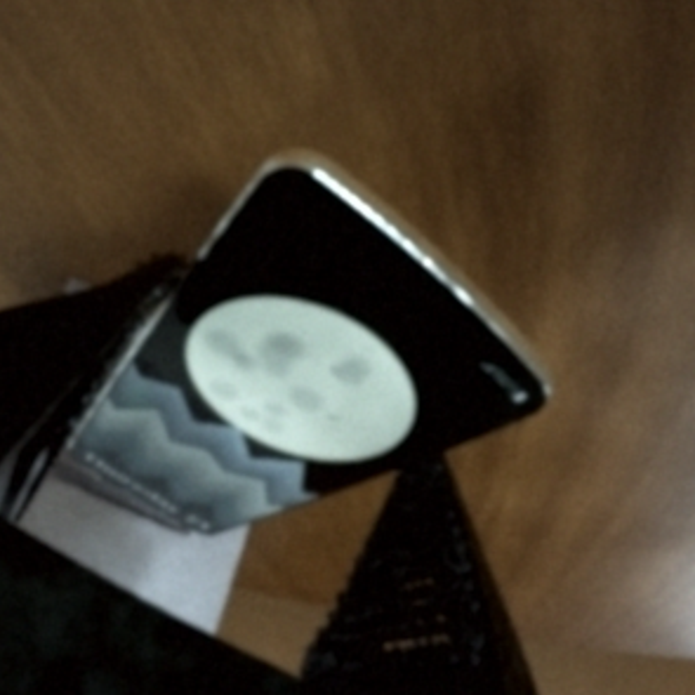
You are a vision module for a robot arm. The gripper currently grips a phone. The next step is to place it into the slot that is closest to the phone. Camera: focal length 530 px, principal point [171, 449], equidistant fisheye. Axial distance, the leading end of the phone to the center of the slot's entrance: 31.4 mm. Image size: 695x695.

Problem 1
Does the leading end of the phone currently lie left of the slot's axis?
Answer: yes
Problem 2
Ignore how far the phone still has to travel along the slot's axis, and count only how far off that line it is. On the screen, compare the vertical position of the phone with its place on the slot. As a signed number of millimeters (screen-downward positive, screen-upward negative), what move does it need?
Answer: -1.7 mm
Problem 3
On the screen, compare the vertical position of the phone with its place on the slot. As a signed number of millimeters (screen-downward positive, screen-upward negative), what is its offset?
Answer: +1.7 mm
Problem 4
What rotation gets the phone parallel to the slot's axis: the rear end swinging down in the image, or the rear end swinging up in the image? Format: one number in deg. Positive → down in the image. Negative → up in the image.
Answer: 2
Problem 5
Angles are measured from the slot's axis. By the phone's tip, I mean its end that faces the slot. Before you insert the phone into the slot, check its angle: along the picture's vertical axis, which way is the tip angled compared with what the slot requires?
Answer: Down
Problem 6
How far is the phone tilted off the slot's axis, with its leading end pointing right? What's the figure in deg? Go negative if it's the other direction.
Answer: -2
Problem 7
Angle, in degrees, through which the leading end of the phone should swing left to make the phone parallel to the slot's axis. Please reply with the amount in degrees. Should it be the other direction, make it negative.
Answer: -2
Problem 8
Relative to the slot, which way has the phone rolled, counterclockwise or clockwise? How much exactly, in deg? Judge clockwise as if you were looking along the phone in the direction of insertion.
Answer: clockwise, 6°
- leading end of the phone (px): [139, 490]
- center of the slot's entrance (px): [124, 499]
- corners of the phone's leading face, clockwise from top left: [78, 443], [206, 521], [199, 535], [70, 457]
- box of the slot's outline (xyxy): [51, 459, 194, 537]
